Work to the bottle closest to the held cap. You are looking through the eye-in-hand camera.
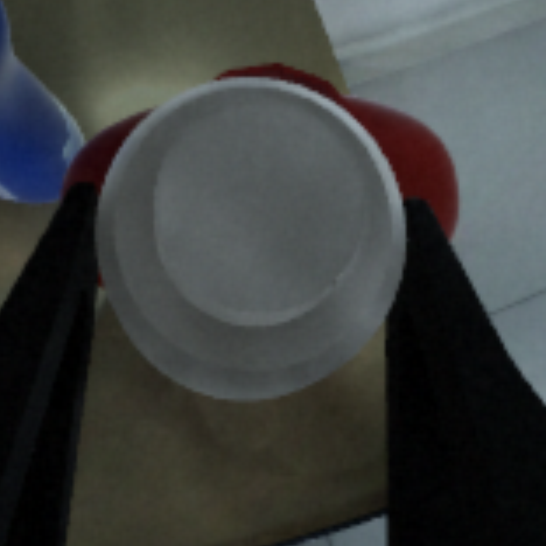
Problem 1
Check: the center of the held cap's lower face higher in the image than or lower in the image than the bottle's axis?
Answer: Lower
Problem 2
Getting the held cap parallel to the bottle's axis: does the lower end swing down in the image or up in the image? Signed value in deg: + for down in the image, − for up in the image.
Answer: -4
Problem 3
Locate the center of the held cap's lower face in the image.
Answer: (245, 253)
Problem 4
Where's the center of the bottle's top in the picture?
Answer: (268, 161)
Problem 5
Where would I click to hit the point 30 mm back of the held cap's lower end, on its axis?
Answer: (256, 209)
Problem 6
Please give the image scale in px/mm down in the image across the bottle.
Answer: 5.0
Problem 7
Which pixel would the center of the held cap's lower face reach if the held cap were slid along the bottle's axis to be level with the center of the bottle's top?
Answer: (243, 268)
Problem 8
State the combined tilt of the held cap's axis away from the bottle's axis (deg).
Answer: 5 degrees
